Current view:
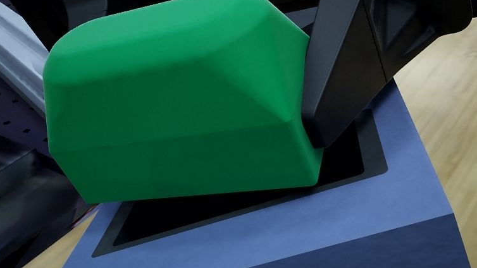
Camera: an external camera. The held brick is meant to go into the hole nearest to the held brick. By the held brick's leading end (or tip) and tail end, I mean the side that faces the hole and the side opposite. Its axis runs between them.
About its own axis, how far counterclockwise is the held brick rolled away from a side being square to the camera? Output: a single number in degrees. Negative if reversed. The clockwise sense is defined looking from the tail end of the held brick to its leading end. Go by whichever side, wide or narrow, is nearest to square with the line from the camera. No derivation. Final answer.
-35
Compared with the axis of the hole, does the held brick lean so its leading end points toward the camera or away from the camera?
Away
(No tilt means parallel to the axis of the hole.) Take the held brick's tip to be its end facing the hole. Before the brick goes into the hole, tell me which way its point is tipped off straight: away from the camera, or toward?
Away
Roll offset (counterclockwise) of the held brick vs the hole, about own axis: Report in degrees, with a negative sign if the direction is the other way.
-14
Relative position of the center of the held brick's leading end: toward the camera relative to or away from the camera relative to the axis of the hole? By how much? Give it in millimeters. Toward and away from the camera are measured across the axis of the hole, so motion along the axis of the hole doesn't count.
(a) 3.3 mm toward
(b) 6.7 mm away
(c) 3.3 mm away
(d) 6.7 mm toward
c
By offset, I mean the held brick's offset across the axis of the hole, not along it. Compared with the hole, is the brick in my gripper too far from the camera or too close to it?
It's too far from the camera.
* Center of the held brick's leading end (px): (209,151)
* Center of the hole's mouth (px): (239,178)
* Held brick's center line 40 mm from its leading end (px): (140,21)
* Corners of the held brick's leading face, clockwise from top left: (132,126), (334,97), (316,186), (84,204)
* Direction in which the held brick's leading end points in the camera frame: [0.35, 0.78, 0.52]
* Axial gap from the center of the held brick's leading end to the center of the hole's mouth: 9.1 mm
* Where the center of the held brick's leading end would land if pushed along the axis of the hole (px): (222,180)
